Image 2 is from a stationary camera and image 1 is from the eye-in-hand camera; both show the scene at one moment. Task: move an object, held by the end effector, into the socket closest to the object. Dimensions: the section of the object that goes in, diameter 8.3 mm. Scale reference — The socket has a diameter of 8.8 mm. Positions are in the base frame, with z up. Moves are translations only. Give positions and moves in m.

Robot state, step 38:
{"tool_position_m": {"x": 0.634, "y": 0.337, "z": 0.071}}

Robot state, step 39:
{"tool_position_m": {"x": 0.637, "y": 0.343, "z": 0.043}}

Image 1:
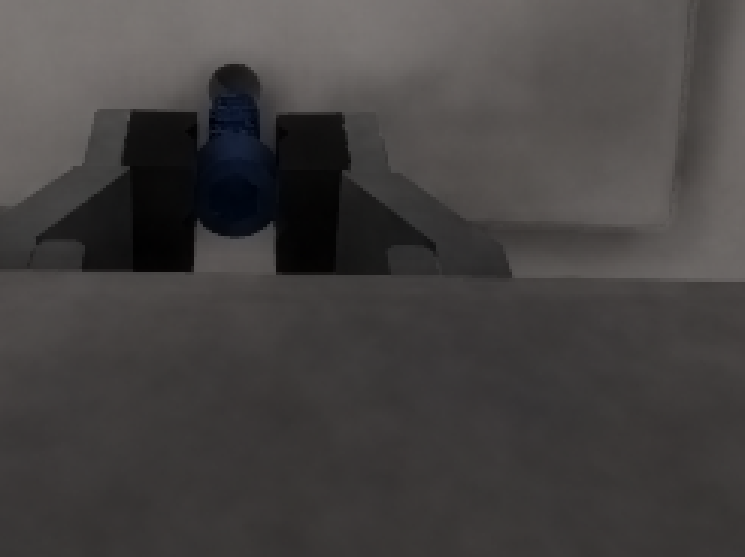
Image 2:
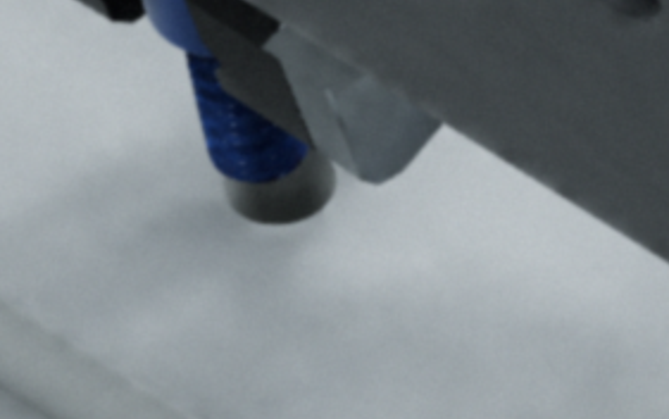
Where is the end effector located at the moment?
{"x": 0.637, "y": 0.343, "z": 0.043}
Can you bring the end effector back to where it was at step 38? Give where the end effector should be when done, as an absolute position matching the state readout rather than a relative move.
{"x": 0.634, "y": 0.337, "z": 0.071}
